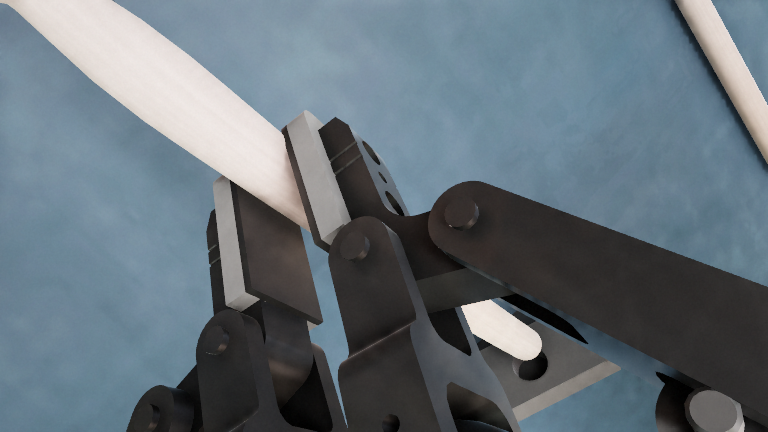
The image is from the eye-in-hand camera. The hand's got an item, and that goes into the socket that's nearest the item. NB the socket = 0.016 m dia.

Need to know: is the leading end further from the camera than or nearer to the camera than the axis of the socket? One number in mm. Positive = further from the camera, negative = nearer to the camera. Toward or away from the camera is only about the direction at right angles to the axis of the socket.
6.8

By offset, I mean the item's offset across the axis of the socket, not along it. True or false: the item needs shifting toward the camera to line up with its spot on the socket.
True

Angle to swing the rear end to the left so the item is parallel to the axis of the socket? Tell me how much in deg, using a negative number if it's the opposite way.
-9.6

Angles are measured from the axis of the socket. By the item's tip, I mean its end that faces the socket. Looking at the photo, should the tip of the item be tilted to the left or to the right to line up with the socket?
To the left.

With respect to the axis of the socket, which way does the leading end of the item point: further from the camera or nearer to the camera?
further

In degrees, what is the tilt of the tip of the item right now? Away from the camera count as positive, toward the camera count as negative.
+4.8°
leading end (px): [527, 345]
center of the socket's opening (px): [529, 363]
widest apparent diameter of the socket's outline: 35 px
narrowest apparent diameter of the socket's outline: 33 px
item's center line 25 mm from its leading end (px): [507, 331]
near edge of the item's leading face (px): [535, 358]
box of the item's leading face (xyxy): [513, 330, 542, 360]
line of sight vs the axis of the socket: 24.2°
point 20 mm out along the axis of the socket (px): [518, 346]
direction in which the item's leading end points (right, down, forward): [0.54, 0.42, 0.73]
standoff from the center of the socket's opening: 2.5 mm
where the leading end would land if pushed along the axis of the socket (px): [528, 347]
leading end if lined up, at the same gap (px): [528, 361]
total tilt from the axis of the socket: 10.7°
